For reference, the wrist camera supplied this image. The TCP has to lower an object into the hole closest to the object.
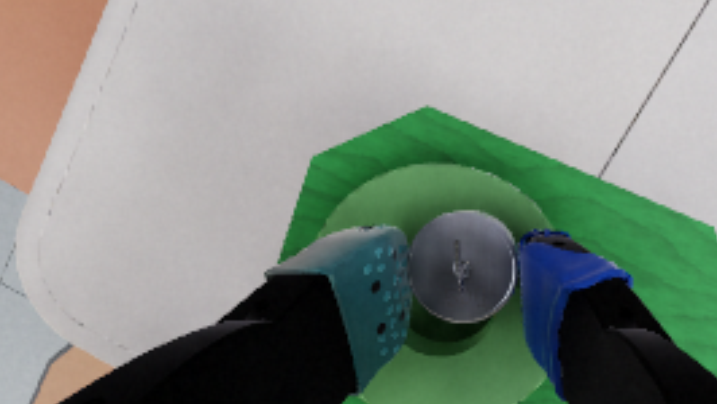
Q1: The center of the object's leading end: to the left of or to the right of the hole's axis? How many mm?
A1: 7.9 mm right

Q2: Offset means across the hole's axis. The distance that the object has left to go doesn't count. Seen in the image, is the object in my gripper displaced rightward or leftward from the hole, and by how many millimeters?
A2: Rightward, 7.9 mm

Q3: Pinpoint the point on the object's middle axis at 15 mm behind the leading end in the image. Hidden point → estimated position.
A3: [461, 269]

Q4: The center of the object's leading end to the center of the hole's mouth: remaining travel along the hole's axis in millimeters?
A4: Can't tell exactly from this far: roughly 0 to 12 mm. A closer look would help.

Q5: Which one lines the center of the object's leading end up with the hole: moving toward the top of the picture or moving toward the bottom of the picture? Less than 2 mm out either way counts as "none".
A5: down

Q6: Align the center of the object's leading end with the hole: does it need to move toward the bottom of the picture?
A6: yes

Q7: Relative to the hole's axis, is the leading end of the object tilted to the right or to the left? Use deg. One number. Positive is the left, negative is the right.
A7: -1

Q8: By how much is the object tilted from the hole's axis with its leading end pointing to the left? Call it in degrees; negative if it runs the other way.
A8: -1

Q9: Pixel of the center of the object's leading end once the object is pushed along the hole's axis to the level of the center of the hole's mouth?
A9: [469, 259]

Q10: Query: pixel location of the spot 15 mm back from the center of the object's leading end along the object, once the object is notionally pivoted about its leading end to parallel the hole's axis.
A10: [462, 271]

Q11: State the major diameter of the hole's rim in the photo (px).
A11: 116

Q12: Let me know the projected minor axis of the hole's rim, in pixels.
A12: 111

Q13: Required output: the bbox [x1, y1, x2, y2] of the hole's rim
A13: [381, 244, 496, 356]

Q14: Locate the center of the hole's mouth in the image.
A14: [438, 301]

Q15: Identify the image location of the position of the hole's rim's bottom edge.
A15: [440, 356]

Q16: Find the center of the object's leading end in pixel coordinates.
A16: [468, 260]

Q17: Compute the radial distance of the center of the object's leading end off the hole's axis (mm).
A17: 13.3
